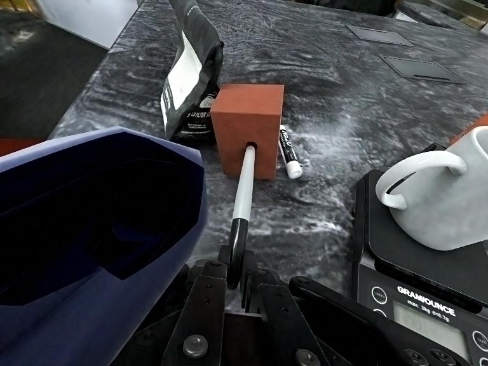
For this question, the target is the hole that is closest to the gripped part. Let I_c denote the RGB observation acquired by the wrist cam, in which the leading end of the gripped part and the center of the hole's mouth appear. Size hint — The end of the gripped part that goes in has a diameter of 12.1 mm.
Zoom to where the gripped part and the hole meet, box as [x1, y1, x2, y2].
[190, 120, 290, 220]
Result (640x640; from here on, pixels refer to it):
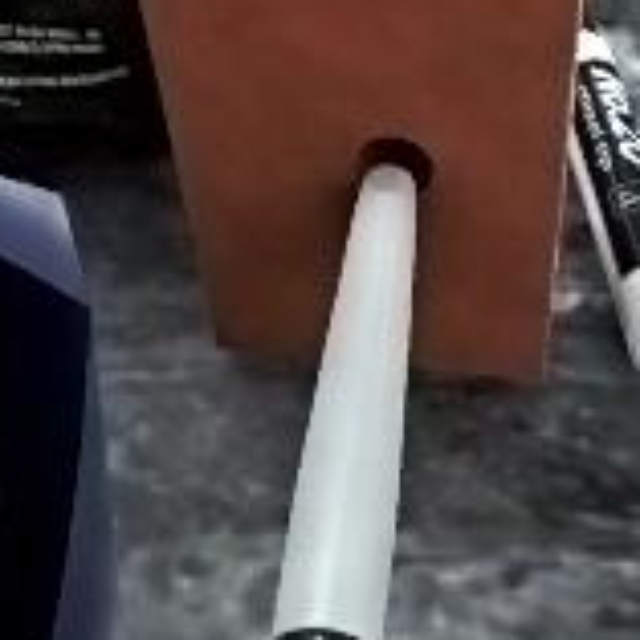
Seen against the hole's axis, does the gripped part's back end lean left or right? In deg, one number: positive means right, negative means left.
4
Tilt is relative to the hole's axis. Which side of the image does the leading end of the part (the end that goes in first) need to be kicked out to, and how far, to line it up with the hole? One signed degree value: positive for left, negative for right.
-4°
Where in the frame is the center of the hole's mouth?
[394, 168]
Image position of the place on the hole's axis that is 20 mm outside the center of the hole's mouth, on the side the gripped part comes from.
[374, 253]
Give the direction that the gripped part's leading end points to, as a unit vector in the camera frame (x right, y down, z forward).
[0.12, -0.79, 0.60]
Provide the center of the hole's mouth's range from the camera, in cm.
21.4 cm
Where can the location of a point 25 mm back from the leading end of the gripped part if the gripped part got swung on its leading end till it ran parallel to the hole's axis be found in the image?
[365, 285]
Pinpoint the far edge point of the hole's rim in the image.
[387, 196]
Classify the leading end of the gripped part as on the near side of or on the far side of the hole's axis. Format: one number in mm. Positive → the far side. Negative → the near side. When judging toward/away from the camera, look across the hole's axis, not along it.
2
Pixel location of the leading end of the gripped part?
[390, 176]
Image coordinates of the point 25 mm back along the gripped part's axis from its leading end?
[375, 286]
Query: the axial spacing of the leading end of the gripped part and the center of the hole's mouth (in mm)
0 mm
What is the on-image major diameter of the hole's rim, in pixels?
80 px
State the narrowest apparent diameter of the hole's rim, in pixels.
60 px
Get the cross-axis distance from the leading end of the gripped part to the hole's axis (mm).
2 mm
